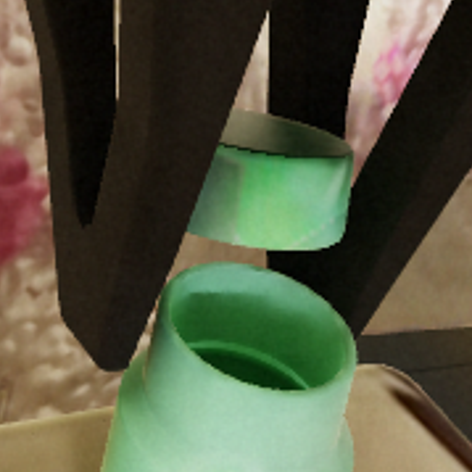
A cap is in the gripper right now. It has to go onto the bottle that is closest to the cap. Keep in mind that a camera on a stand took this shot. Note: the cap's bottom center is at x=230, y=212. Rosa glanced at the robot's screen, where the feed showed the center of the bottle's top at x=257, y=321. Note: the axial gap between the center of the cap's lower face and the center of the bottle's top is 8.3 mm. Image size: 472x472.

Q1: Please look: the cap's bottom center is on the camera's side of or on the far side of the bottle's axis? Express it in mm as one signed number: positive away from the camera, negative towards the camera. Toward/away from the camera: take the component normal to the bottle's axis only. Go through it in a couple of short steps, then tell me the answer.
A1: Bottom at x=230, y=212, bottle at x=257, y=321
Gap along the axis ≈ 8.3 mm
Pushed straight on, it lands at x=217, y=269
Its miss has a component of 37.6 px away from the camera
Scale that way ≈ 4.62 px/mm
Offset = 37.6 / 4.62 = 8.1 mm
=> +8.1

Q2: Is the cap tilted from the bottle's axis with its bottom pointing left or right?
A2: Right

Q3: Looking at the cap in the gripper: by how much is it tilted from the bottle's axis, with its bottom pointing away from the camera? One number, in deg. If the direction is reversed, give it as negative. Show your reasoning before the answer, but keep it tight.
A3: If it were straight, the cap would be seen about 61° from end-on
It's seen about 76° from end-on
Its top leans 76 - 61 = 15° away from the camera, so its bottom points towards the camera
=> -15

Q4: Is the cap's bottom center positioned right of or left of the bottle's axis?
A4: Left

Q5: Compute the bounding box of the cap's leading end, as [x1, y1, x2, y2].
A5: [118, 178, 343, 252]

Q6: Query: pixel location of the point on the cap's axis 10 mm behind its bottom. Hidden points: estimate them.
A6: x=242, y=133

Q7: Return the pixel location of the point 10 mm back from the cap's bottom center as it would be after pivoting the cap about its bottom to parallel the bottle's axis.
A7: x=246, y=141

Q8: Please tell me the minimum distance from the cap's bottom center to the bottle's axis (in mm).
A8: 10.4
